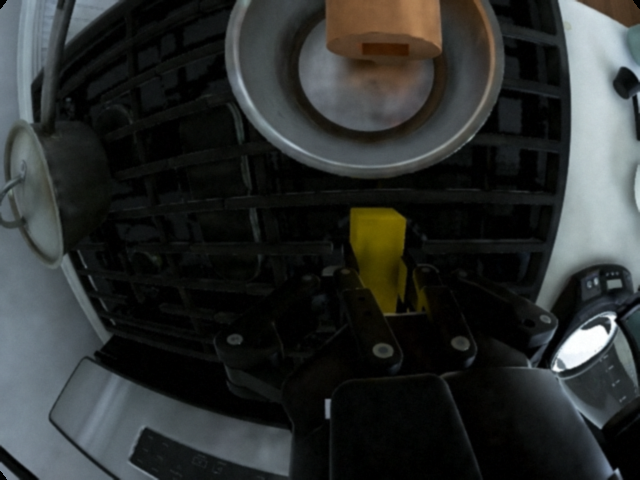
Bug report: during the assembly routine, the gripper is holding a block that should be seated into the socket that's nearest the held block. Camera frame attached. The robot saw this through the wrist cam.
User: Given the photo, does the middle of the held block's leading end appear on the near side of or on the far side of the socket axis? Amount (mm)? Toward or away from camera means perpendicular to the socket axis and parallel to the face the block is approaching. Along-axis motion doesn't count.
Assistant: Hard to tell from this view: somewhere between 28.0 mm to the near side and 17.0 mm to the near side. A closer look or another angle would help.
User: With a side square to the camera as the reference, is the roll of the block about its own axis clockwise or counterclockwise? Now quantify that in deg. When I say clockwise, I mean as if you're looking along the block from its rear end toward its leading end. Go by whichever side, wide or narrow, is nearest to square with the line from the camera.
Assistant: 14 degrees clockwise
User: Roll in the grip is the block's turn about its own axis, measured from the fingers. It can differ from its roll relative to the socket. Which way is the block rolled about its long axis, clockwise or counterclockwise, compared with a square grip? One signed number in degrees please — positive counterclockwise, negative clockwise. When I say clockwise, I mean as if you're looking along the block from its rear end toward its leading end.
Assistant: -3
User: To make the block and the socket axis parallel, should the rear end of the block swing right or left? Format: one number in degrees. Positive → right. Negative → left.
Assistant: -1
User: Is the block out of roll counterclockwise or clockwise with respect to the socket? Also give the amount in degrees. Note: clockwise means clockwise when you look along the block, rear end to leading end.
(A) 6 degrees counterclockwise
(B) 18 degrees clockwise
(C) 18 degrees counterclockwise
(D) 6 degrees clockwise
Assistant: B
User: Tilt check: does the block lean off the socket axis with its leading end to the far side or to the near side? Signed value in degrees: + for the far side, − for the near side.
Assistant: 6
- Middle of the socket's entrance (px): x=384, y=49
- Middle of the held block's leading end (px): x=376, y=212
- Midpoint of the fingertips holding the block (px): x=372, y=257
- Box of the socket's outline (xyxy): [355, 43, 410, 56]
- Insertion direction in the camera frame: [-0.01, -0.90, -0.43]
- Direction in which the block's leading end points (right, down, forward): [-0.01, -0.94, -0.33]
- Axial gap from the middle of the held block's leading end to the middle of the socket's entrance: 96.8 mm
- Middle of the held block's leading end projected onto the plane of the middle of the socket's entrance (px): x=380, y=40
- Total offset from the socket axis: 20.7 mm
